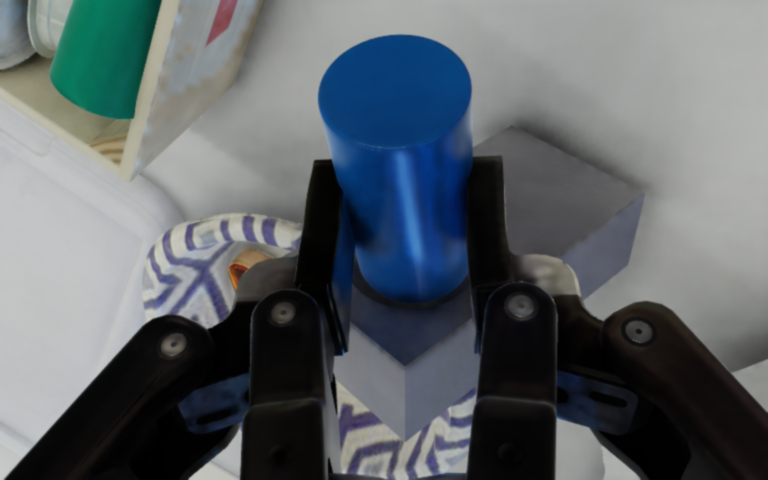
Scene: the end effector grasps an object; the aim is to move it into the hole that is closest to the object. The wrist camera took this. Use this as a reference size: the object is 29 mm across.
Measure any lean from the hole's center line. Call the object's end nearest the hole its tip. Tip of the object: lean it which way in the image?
Left
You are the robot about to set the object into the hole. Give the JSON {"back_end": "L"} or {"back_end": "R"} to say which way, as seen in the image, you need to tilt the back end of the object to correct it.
{"back_end": "R"}
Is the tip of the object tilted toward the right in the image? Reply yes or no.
yes
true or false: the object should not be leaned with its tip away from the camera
true
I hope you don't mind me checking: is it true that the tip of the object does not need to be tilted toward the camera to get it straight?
No
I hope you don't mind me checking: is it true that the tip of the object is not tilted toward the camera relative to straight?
Yes
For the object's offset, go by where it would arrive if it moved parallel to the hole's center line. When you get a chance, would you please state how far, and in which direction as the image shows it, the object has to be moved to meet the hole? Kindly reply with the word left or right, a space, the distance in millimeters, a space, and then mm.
left 1.0 mm
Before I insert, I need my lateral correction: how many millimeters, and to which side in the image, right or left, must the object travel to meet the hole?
1.0 mm, left
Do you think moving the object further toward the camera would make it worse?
Yes
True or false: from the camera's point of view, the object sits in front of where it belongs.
True
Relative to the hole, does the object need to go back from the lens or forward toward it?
Back from the lens, 3.2 mm.
